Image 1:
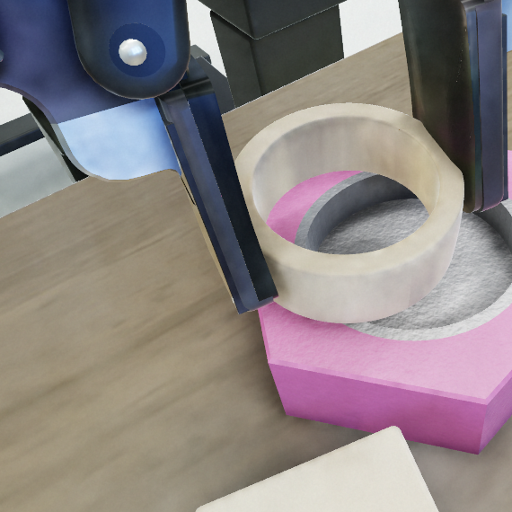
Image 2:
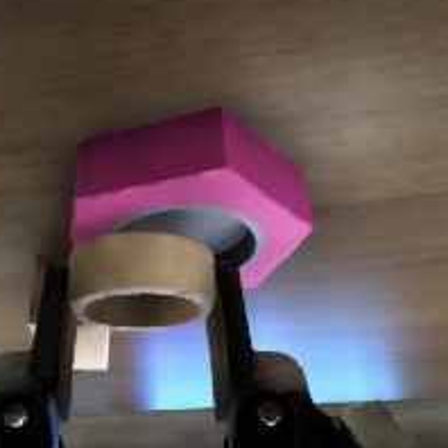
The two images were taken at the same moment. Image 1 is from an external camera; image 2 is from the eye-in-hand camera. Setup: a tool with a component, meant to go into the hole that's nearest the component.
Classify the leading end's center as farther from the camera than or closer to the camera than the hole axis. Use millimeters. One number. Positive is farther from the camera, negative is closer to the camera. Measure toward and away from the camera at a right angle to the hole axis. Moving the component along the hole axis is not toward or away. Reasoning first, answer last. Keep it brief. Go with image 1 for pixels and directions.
Image 1: leading end at (348, 232), hole at (412, 240)
Image 2: leading end at (141, 262), hole at (181, 251)
Let g be the gap along the axis, d the offset away from image 1's camera, and s the offset to the right in image 1
s ≈ -12.3 mm
In image 1 it looks 1.7 mm out along the axis: 0.68 g + 0.73 d + 0.06 s = 1.7
In image 2 it looks 2.5 mm out along the axis: 0.87 g - 0.43 d + 0.26 s = 2.5
Solving: g = 5.6 mm, d = -1.9 mm
=> -1.9

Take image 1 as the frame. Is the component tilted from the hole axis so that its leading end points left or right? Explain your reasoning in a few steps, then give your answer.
Leading end at (348, 232)
10 mm back along its center line: (347, 197)
If it were straight, that would be at (344, 193)
The difference has a component of 3.1 px right
At about 5.57 px/mm, that's 3.1 / 5.57 = 0.6 mm
Its tail end leans asin(0.6 / 10) = 3° that way, so its leading end points left
=> Left

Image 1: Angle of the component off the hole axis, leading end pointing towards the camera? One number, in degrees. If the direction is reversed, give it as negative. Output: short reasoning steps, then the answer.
Leading end at (348, 232)
10 mm back along its center line: (347, 197)
If it were straight, that would be at (344, 193)
The difference has a component of 3.4 px closer to the camera
At about 3.79 px/mm, that's 3.4 / 3.79 = 0.9 mm
Its tail end leans asin(0.9 / 10) = 5° that way, so its leading end points farther from the camera
=> -5
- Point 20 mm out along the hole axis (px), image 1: (411, 163)
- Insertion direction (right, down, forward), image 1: [0.05, 0.68, 0.73]
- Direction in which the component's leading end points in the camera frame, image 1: [-0.01, 0.61, 0.79]
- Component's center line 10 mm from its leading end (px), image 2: (141, 296)
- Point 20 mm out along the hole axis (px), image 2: (184, 314)
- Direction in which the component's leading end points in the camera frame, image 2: [-0.02, -0.94, 0.35]
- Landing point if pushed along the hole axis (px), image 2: (141, 245)
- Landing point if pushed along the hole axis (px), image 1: (351, 251)

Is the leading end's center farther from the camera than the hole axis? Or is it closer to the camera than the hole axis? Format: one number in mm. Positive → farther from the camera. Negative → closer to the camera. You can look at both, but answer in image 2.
-4.1

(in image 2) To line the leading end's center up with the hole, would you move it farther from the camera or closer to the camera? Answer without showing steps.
Farther
